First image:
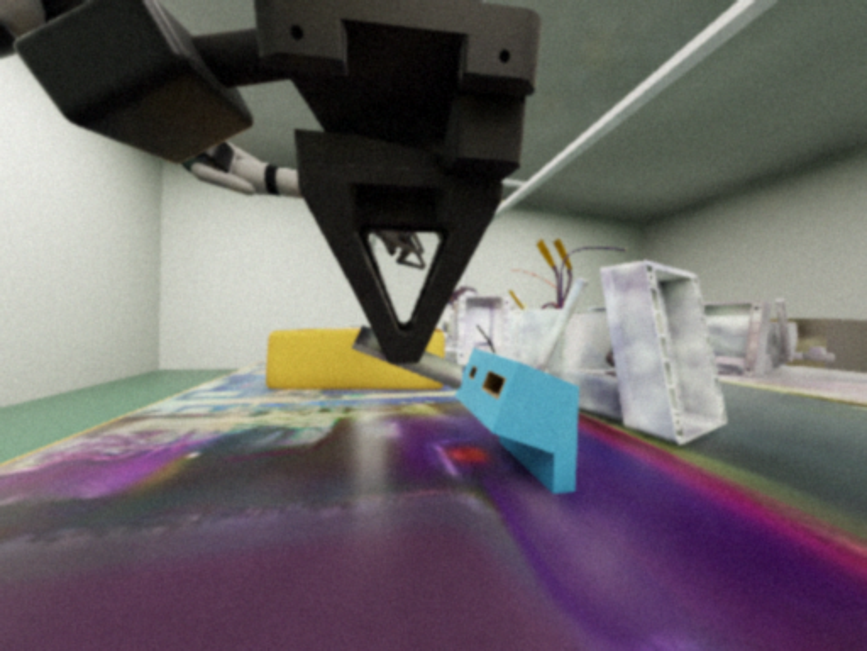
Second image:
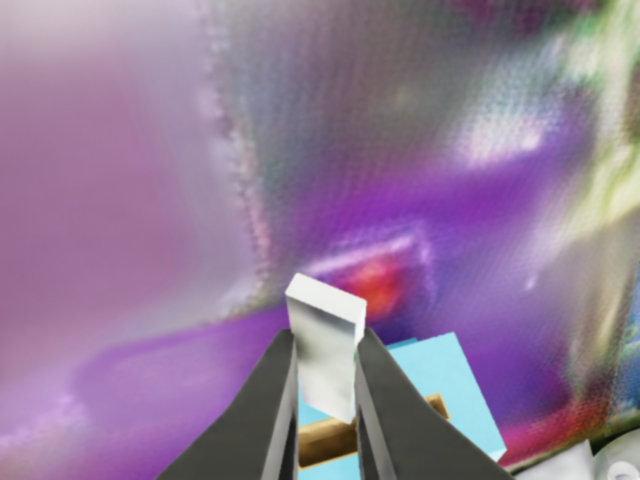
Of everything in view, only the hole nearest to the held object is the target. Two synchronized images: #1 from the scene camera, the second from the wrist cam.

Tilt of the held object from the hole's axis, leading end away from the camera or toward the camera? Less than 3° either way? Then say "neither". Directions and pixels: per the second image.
neither
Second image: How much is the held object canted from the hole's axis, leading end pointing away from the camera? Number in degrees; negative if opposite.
1
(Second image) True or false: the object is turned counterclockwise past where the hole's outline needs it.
False
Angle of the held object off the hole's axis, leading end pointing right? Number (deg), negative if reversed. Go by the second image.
-1
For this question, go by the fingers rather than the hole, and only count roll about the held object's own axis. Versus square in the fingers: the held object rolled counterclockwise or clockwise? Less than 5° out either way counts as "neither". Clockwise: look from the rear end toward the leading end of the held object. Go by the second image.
clockwise
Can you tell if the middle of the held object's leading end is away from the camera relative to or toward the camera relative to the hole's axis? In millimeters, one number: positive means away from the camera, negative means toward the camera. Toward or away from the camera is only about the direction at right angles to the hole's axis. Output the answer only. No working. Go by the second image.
3.3
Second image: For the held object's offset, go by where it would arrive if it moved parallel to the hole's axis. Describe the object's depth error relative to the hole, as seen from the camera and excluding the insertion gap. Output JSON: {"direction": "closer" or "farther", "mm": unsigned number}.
{"direction": "farther", "mm": 3.3}
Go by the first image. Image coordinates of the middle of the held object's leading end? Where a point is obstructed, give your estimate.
[459, 377]
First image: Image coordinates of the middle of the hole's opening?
[492, 383]
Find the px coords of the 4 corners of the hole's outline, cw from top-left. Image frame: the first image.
[489, 371], [504, 378], [497, 398], [482, 388]
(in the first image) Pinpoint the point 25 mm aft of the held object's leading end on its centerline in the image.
[415, 359]
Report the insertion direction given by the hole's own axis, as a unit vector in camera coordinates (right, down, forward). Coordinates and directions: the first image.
[0.90, 0.37, 0.21]
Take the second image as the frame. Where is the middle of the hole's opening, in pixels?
[328, 439]
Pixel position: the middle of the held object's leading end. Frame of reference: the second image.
[329, 404]
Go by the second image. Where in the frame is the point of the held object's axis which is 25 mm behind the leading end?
[328, 366]
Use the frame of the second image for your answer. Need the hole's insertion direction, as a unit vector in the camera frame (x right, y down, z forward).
[0.04, 0.57, 0.82]
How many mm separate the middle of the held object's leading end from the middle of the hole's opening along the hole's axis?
17.7 mm
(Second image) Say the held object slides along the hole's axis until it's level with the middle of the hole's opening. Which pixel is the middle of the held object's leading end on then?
[331, 426]
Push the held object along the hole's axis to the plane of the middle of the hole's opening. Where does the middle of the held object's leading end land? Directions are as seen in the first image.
[489, 388]
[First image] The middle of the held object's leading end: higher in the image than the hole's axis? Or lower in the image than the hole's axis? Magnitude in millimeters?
2.9 mm lower
